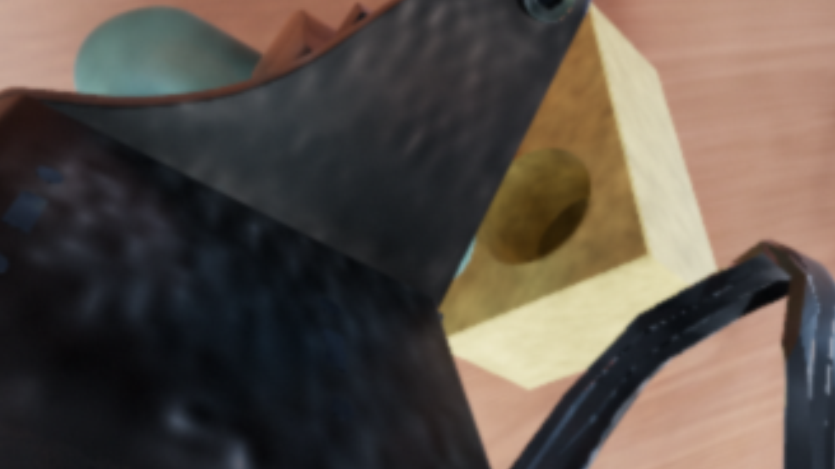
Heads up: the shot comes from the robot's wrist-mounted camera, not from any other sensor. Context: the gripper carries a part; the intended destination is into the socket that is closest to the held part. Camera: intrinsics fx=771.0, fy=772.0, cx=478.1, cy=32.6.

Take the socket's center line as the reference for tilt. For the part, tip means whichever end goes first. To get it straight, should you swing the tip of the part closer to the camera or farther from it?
farther
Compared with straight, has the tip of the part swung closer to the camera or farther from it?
closer
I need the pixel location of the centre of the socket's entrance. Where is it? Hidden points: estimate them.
(530, 204)
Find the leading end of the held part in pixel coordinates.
(463, 260)
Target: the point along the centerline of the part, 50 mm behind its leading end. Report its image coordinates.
(230, 119)
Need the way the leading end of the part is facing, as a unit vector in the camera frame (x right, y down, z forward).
[0.79, 0.56, 0.26]
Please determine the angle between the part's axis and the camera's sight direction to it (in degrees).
67°
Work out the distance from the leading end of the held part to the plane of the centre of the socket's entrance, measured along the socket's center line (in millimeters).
8.7 mm
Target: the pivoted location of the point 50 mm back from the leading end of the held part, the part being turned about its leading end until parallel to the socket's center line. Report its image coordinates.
(254, 138)
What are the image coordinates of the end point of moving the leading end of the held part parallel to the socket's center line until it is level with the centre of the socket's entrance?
(491, 276)
